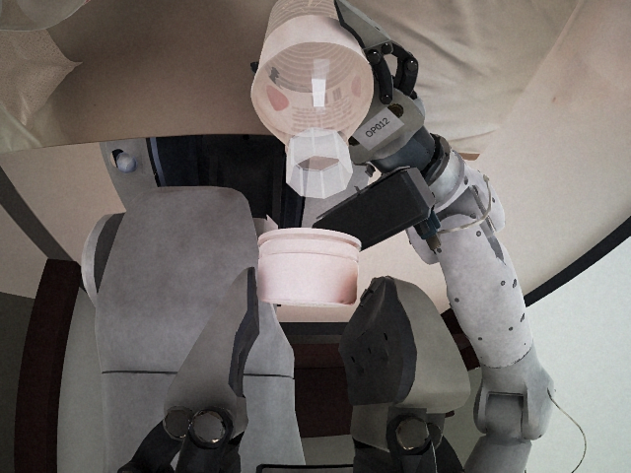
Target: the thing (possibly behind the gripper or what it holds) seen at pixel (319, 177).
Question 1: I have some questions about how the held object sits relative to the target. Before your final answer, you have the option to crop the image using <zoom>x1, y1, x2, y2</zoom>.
<zoom>120, 100, 420, 400</zoom>
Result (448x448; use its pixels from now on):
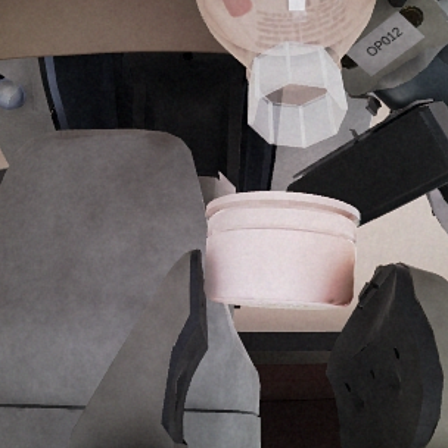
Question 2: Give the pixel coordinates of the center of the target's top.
(297, 116)
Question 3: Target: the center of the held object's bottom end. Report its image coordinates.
(283, 214)
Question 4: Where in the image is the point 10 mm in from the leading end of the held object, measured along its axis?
(280, 259)
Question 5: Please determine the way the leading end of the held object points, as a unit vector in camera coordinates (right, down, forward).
[0.05, -0.96, 0.28]
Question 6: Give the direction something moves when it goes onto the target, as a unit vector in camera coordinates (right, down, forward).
[-0.05, -0.84, 0.54]
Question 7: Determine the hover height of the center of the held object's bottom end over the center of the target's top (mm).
34
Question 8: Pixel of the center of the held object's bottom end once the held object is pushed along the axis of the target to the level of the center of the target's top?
(277, 104)
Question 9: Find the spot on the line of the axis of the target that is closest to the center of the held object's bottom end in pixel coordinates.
(306, 224)
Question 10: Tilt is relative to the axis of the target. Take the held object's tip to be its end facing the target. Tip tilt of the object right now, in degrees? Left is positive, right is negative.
-6°
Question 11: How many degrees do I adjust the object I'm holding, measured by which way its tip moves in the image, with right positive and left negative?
-6°
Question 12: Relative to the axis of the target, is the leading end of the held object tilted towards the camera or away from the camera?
Towards
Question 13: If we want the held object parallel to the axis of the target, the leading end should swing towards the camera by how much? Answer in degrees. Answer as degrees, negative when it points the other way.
-16
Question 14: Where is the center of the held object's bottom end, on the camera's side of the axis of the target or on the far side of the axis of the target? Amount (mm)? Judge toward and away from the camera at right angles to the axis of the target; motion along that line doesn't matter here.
5 mm to the camera's side
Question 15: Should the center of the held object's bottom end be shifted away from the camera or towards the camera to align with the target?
Away
